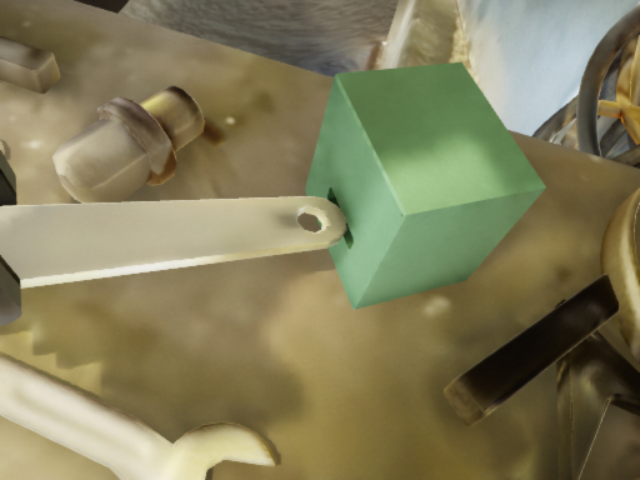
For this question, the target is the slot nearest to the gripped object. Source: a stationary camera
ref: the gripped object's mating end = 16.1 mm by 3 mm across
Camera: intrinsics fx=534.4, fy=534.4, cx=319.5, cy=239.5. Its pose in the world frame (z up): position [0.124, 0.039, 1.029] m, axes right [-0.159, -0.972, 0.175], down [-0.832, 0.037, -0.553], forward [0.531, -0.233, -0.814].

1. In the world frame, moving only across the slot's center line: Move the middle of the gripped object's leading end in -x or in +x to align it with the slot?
+x
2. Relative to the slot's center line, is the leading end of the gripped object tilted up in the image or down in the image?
Down
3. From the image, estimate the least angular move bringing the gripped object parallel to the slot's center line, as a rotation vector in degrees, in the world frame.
[-8, -1, 1]
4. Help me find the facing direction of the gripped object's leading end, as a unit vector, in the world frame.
[0.15, -0.98, -0.14]
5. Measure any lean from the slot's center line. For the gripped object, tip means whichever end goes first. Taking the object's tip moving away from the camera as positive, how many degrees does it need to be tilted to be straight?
-6°
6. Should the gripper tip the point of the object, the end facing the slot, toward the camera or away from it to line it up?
Toward the camera
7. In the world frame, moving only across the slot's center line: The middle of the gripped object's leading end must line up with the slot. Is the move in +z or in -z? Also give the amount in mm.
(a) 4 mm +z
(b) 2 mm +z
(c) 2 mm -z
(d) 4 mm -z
d
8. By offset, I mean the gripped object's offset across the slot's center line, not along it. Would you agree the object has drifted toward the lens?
Yes
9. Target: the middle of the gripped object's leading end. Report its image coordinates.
[344, 219]
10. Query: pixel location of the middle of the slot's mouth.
[339, 217]
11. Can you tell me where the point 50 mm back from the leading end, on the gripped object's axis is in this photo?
[145, 235]
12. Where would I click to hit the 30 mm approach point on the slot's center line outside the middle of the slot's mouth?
[231, 238]
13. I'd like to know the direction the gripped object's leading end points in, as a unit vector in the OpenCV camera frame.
[0.90, -0.09, 0.43]
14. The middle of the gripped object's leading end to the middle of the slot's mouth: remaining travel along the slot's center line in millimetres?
1 mm
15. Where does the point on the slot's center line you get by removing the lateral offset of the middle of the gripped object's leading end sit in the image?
[336, 218]
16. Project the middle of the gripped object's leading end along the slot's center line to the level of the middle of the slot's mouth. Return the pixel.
[348, 219]
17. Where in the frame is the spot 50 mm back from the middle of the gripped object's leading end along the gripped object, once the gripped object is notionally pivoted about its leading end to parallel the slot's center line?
[147, 257]
